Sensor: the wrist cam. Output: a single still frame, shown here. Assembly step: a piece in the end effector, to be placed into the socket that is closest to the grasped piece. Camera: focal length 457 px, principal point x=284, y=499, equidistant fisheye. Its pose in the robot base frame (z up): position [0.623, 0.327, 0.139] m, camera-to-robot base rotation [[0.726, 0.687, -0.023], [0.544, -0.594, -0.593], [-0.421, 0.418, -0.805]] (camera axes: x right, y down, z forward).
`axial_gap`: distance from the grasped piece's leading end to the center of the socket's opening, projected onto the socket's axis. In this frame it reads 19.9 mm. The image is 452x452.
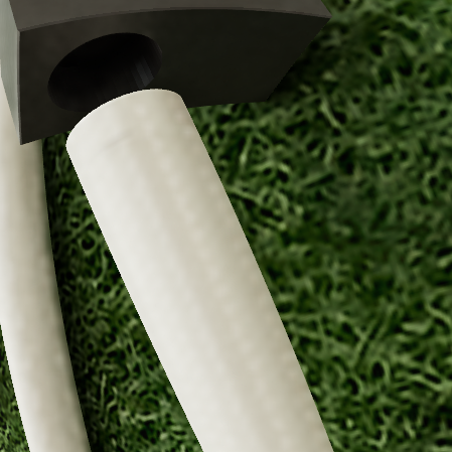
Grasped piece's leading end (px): x=124, y=124
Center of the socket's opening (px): x=105, y=74
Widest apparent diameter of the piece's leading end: 126 px
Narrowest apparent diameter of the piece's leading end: 51 px
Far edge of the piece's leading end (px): x=133, y=145
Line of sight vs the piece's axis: 62°
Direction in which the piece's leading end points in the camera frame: [-0.37, -0.84, -0.40]
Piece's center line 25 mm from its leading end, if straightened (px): x=157, y=202
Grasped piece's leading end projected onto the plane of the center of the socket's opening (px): x=103, y=73
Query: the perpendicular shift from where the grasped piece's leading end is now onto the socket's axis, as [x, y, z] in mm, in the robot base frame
[0.0, 0.1, -0.7]
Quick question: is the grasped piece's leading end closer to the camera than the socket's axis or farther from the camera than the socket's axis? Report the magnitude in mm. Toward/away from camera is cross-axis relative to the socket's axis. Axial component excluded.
0.5 mm closer
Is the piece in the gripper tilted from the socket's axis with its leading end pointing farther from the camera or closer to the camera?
Closer
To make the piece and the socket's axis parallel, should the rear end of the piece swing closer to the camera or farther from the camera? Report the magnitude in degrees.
8° closer
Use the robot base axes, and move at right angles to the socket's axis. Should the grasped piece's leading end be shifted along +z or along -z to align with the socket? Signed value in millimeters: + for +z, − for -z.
-0.7
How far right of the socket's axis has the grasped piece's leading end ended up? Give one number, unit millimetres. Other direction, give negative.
-0.4
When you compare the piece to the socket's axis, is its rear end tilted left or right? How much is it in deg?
1° right
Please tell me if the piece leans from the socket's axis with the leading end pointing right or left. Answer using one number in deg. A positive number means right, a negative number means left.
-1
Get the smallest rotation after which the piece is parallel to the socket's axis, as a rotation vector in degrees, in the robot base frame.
[-4, -6, 3]
